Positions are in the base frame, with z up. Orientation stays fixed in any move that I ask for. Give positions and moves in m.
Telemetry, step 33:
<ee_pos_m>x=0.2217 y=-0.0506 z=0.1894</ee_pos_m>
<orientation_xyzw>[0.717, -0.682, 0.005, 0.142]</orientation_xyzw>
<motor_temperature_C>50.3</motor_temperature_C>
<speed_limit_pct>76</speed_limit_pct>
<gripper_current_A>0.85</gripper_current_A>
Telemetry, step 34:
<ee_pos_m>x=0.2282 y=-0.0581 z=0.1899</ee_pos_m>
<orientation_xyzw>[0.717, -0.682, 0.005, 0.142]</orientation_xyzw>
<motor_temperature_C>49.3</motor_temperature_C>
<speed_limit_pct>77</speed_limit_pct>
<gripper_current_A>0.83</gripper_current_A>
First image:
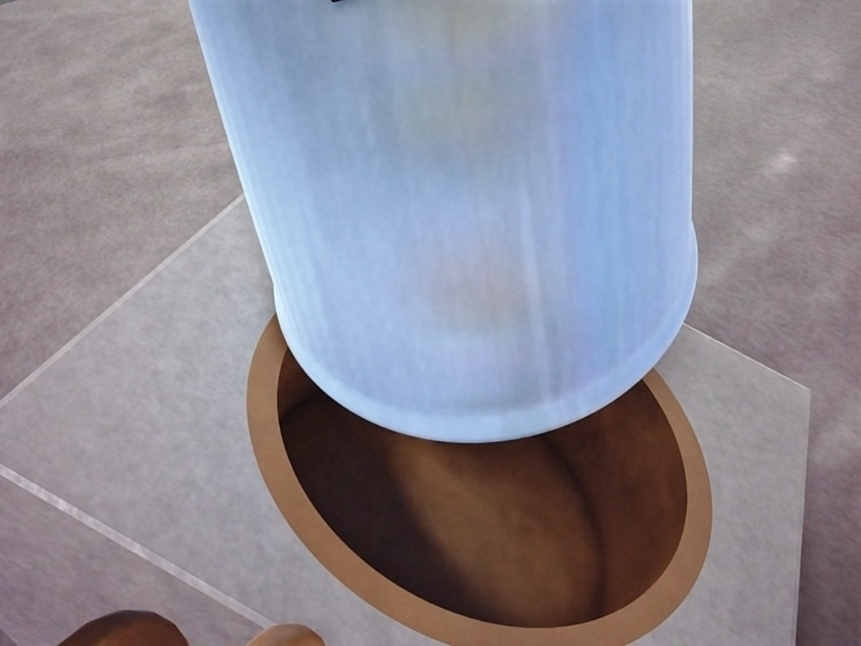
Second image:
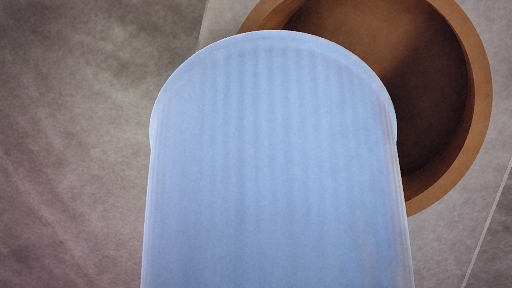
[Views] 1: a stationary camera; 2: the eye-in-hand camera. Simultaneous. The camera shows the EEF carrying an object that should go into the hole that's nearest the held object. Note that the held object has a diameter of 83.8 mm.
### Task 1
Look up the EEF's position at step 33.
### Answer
x=0.2217 y=-0.0506 z=0.1894
